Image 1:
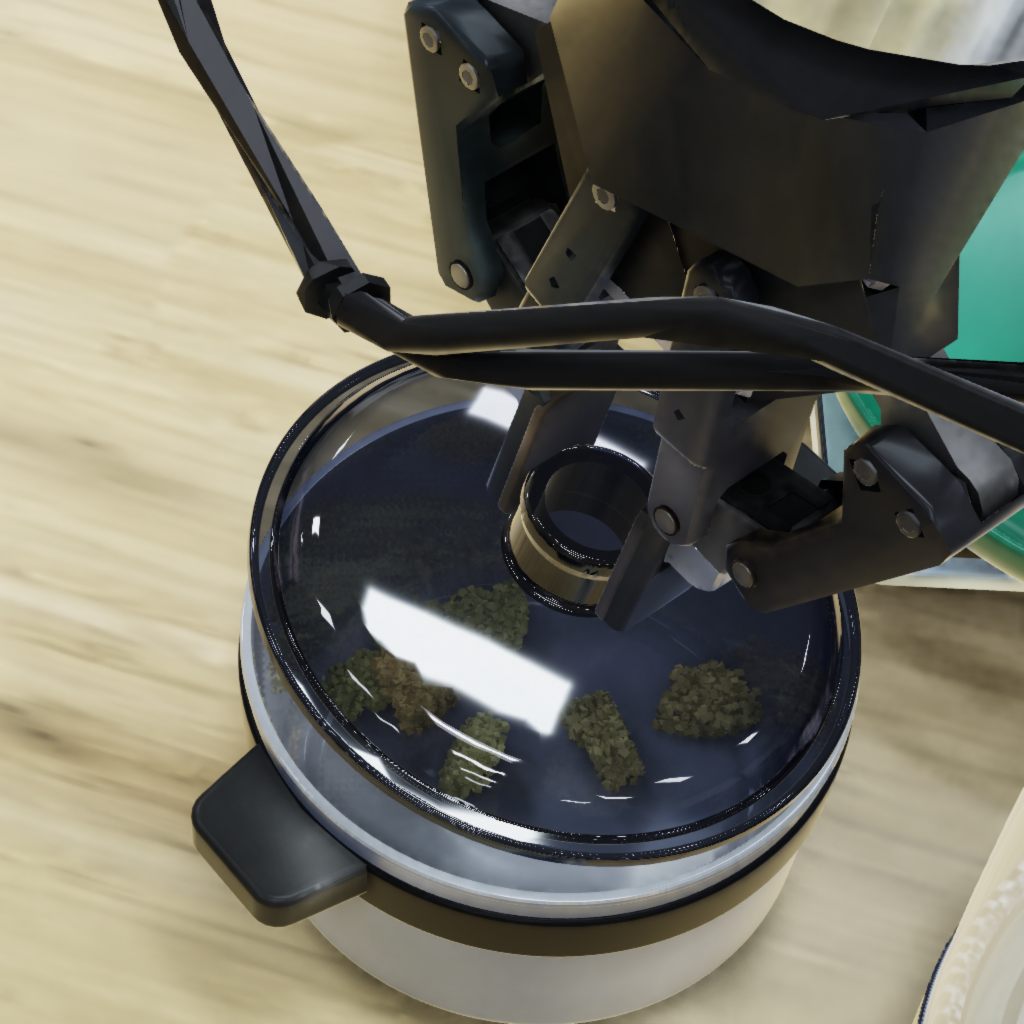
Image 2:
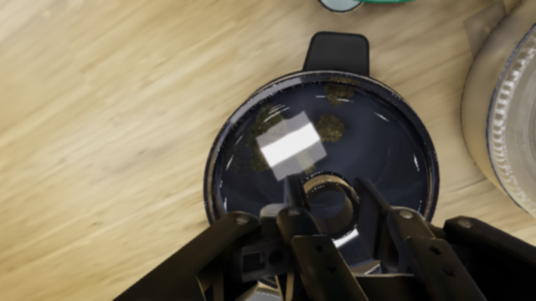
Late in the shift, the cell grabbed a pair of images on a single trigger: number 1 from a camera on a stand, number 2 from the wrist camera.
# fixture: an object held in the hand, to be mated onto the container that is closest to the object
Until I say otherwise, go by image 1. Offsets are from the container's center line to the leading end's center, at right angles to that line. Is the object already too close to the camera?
No
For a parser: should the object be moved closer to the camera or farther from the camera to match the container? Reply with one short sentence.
It should be moved closer to the camera.
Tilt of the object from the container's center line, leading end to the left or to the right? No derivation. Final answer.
left
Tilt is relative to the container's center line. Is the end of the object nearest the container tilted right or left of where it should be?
left
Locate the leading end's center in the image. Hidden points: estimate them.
(559, 588)
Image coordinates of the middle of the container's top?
(552, 630)
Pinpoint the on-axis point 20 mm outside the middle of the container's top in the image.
(560, 571)
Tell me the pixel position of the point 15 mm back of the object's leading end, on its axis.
(579, 544)
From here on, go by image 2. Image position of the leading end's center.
(320, 191)
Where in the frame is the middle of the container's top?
(320, 181)
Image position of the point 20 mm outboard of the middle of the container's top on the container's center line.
(321, 198)
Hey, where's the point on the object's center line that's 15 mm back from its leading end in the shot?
(325, 201)
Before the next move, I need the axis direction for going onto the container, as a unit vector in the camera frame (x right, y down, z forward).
[0.12, -0.35, 0.93]
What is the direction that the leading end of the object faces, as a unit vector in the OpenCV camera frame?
[-0.01, -0.23, 0.97]
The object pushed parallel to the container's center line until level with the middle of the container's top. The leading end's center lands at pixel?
(320, 180)
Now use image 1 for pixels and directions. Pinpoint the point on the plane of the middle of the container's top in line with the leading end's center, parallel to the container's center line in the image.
(553, 627)
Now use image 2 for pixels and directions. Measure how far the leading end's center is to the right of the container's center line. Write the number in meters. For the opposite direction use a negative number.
-0.0003
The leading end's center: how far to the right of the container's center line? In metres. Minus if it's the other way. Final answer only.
-0.0003
